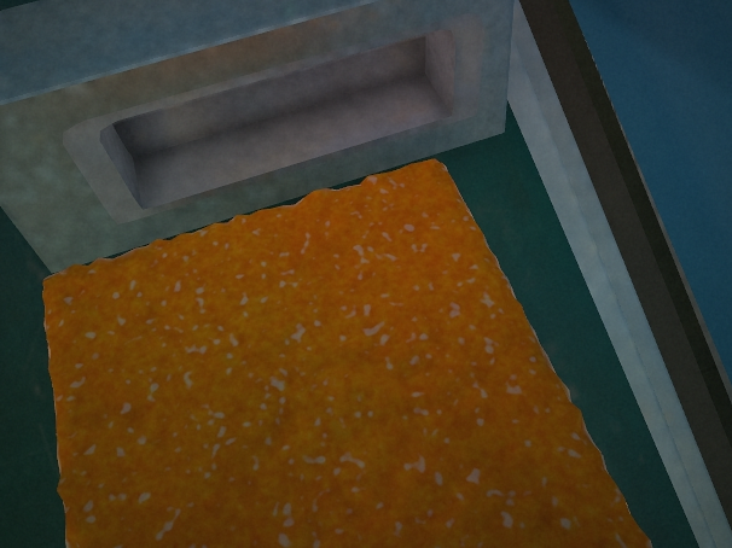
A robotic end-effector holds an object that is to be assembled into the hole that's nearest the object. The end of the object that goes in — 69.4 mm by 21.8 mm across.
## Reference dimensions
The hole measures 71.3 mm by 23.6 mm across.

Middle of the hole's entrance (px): (292,120)
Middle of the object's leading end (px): (259,244)
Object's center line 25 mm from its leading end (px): (297,365)
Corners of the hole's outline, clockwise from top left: (93,127), (454,24), (454,115), (138,211)
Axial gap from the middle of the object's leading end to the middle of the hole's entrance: 28.5 mm
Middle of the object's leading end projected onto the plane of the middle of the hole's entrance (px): (226,139)
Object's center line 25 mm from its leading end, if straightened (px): (296,360)
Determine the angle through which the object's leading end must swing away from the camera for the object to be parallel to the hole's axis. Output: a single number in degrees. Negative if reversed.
3
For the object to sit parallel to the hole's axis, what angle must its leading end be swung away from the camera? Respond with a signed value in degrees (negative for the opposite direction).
3
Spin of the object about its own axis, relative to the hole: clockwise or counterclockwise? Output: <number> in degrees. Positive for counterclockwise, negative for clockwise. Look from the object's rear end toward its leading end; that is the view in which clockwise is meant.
-1
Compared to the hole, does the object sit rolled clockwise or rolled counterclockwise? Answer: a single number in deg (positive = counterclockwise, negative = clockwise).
-1
